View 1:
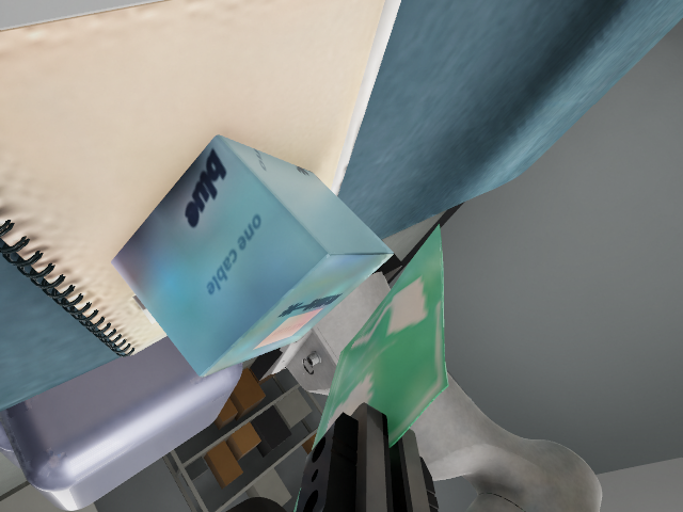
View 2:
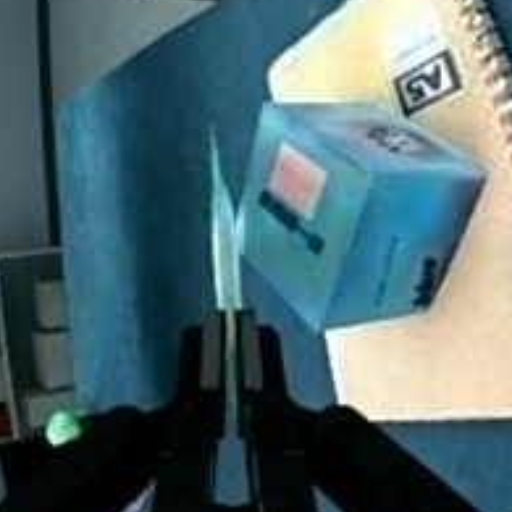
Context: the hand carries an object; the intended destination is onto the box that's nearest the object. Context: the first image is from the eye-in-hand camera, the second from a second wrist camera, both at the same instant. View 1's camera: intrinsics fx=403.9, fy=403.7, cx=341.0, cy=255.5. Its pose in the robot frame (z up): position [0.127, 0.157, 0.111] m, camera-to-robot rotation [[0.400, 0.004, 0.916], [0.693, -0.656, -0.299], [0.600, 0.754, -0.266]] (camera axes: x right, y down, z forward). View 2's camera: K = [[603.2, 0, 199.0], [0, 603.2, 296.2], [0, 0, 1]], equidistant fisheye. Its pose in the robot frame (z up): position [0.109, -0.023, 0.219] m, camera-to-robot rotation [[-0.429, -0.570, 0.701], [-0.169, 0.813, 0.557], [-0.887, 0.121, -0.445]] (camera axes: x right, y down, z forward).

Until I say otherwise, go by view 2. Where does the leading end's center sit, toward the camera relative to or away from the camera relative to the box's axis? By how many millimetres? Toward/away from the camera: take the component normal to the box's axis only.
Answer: Toward, 4.6 mm
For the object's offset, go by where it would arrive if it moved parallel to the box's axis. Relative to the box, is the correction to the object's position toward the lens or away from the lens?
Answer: Away from the lens
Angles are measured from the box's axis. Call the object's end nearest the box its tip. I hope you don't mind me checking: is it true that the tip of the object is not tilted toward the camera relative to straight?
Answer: No
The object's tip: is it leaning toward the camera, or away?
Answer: toward
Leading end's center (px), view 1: (359, 354)
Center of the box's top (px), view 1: (310, 308)
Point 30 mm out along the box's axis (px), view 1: (351, 364)
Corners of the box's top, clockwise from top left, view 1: (198, 379), (331, 251), (395, 253), (297, 342)
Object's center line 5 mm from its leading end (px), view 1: (370, 361)
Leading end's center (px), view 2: (237, 259)
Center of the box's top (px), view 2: (289, 213)
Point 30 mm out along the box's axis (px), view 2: (227, 217)
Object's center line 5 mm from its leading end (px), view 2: (224, 260)
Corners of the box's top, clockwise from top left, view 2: (262, 98), (373, 171), (316, 339), (229, 244)
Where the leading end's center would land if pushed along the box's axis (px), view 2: (299, 252)
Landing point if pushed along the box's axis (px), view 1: (314, 294)
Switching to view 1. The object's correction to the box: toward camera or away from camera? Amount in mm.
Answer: Away from camera, 16.4 mm.
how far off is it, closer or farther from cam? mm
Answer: closer, 16.4 mm
